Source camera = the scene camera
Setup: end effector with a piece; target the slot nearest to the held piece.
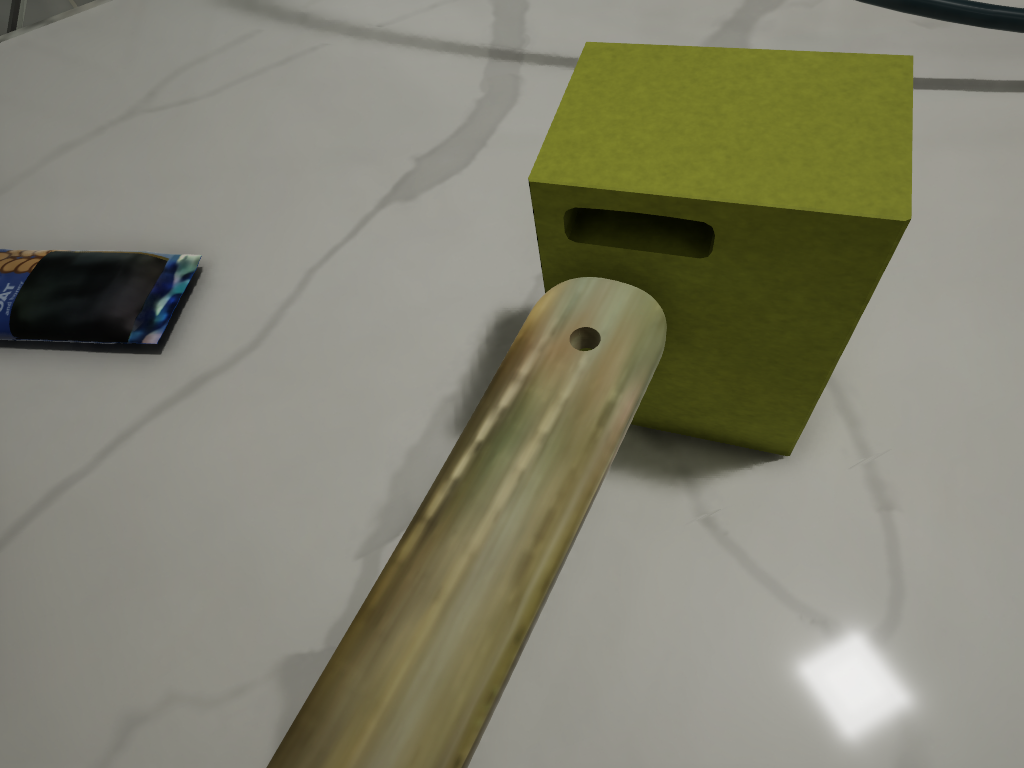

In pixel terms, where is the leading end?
(617, 287)
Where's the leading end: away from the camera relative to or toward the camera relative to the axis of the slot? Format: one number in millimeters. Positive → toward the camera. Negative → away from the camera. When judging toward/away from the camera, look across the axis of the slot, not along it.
-4.6
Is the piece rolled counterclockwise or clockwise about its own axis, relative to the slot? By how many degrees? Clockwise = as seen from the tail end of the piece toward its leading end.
counterclockwise, 0.8°
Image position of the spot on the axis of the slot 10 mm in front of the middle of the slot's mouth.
(626, 266)
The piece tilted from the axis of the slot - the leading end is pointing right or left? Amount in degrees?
right, 8.5°
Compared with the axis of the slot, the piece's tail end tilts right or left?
left
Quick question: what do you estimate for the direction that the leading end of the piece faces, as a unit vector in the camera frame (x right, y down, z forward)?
[0.44, -0.76, 0.48]
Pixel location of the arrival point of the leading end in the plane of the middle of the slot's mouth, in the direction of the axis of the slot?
(629, 245)
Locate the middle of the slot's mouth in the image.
(636, 232)
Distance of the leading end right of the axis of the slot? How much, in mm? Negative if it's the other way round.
-0.6
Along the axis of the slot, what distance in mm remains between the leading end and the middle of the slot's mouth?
12.3 mm
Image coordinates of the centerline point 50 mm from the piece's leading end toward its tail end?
(515, 483)
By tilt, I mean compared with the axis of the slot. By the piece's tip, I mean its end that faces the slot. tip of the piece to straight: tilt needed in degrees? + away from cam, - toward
-2.4°
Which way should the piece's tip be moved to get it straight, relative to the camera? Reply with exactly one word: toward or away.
toward
